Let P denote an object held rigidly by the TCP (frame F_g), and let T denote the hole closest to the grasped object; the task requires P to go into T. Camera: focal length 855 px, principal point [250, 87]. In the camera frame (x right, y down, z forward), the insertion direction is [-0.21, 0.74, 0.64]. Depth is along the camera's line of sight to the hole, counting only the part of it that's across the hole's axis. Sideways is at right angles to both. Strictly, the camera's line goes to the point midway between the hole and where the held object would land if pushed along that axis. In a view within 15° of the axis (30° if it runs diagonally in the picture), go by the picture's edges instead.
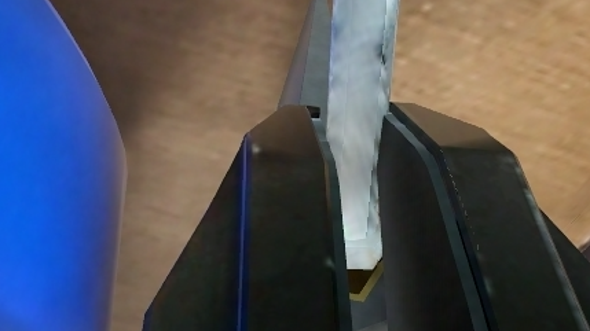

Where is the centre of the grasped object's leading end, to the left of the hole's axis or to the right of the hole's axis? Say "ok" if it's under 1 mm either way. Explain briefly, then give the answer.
Leading end at [348, 245], hole at [329, 248]
Gap along the axis ≈ 1.8 mm
Pushed straight in, it lands at [344, 253]
Its miss has a component of 15.7 px to the right
Scale that way ≈ 7.31 px/mm
Offset = 15.7 / 7.31 = 2.1 mm
Answer: right
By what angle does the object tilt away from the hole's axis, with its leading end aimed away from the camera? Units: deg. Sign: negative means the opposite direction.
-4
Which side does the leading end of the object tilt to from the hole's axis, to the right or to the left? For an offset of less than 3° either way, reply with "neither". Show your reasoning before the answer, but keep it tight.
Leading end at [348, 245]
30 mm back along its center line: [362, 54]
If it were straight, that would be at [421, 82]
The difference has a component of 65.9 px to the left
At about 8.61 px/mm, that's 65.9 / 8.61 = 7.7 mm
Its rear end leans asin(7.7 / 30) = 15° that way, so its leading end points to the right
Answer: right
